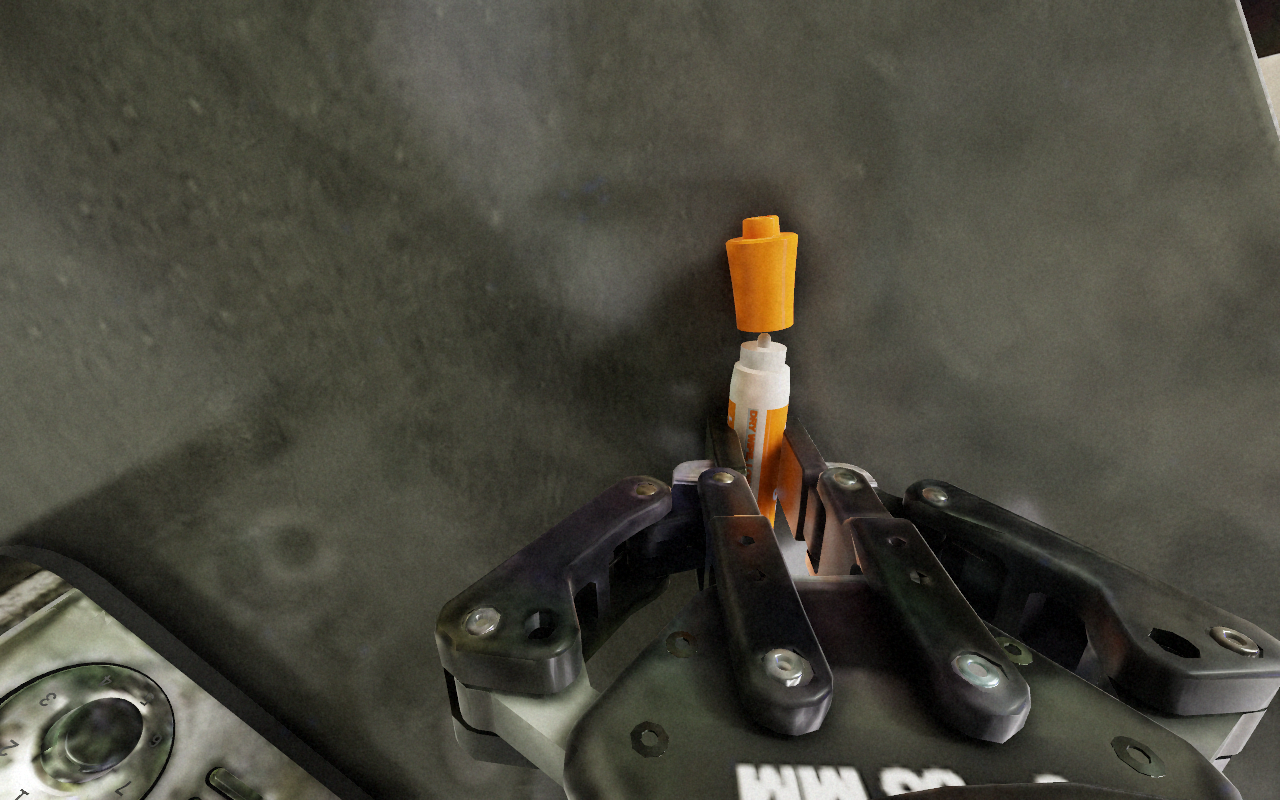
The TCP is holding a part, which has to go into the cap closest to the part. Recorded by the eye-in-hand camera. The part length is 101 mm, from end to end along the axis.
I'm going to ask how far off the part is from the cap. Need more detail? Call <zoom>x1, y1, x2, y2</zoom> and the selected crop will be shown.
<zoom>630, 280, 840, 490</zoom>
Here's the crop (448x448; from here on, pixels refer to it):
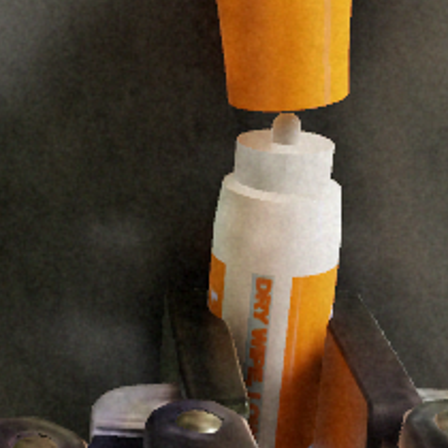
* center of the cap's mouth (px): (287, 96)
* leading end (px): (288, 112)
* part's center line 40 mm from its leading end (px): (261, 381)
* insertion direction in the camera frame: [-0.12, -0.93, -0.35]
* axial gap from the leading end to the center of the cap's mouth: 2 mm
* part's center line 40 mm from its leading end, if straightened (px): (298, 381)
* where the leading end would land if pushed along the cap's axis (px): (287, 96)
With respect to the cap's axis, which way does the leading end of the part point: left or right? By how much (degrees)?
right, 8°
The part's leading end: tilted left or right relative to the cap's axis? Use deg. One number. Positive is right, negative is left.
8
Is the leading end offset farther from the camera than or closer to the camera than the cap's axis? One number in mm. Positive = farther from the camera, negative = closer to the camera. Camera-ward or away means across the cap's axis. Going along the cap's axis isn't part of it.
0
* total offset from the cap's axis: 0 mm
